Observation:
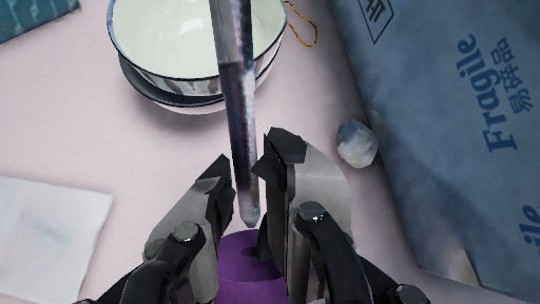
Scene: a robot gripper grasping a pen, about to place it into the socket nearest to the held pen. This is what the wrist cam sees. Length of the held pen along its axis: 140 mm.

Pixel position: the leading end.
(251, 226)
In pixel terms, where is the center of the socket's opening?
(253, 251)
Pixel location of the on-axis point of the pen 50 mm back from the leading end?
(244, 159)
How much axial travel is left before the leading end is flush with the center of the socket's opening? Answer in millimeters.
14.8 mm
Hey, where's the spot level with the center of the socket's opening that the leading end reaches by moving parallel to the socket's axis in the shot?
(253, 251)
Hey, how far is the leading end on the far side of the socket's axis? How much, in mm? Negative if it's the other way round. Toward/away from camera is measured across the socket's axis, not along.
0.6
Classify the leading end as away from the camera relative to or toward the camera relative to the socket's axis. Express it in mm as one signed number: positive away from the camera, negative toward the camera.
0.6
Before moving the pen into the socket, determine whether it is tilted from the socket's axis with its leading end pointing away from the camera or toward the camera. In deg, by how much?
Away, 30 degrees
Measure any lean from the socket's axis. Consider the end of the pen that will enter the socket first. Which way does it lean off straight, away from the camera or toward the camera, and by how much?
Away from the camera, 30°
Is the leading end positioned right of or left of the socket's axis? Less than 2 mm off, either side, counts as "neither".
neither
